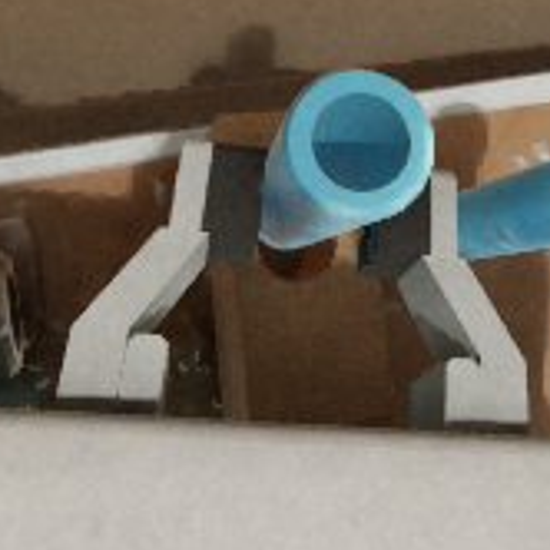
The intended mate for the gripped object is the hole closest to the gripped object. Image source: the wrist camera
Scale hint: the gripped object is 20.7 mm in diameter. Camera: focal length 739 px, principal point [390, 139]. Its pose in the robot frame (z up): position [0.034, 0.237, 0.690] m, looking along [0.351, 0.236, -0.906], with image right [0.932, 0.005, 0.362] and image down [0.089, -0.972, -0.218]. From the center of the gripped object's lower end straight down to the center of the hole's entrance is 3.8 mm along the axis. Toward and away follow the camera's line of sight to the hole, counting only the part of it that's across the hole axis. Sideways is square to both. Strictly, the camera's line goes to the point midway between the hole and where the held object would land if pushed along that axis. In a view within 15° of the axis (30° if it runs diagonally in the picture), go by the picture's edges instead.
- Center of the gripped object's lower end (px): [287, 208]
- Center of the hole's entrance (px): [297, 240]
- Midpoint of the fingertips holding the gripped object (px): [318, 160]
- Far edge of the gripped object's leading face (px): [323, 192]
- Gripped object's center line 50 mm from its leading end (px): [313, 185]
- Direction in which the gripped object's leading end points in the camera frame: [-0.23, 0.18, 0.96]
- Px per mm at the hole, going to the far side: 3.8
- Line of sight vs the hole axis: 15°

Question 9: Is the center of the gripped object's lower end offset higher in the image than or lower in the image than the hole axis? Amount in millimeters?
Higher, 8.6 mm

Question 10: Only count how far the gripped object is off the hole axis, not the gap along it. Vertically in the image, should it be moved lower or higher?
Lower

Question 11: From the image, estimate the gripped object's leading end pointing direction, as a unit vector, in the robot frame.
[0.13, 0.05, -0.99]

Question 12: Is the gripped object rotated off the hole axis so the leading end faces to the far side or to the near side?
Far side

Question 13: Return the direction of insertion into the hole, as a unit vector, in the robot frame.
[0.00, 0.00, -1.00]

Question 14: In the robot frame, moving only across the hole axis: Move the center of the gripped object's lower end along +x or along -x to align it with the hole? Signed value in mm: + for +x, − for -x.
3.9
